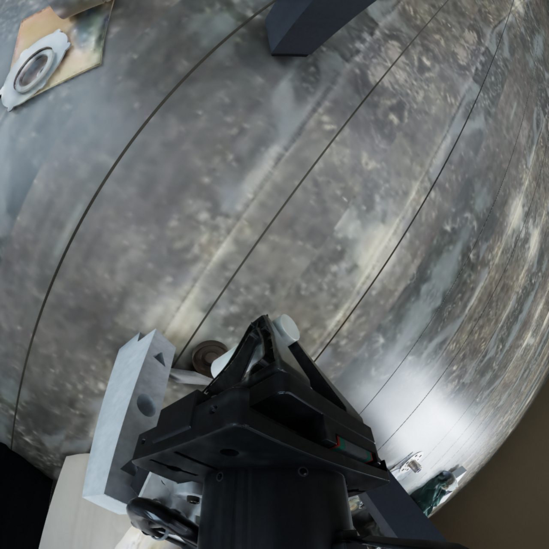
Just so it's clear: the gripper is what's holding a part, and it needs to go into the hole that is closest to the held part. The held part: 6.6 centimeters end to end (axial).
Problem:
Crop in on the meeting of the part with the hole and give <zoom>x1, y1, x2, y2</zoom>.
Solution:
<zoom>90, 230, 350, 490</zoom>
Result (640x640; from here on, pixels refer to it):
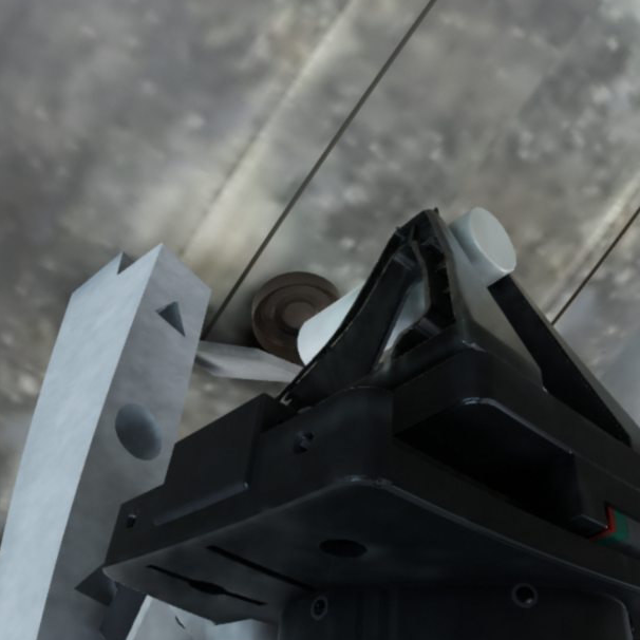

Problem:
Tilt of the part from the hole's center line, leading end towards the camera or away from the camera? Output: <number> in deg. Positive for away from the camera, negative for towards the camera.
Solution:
12.4

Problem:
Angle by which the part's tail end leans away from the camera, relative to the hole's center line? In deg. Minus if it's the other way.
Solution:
-12.4

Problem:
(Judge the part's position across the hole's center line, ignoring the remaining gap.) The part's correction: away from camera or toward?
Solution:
Toward the camera.

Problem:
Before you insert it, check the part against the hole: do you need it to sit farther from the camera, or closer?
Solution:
Closer
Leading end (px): (321, 349)
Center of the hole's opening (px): (139, 431)
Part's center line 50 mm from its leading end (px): (449, 272)
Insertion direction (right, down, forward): [-0.82, 0.55, 0.13]
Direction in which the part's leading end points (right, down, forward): [-0.75, 0.57, 0.33]
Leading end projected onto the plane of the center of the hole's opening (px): (152, 441)
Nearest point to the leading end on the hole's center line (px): (308, 337)
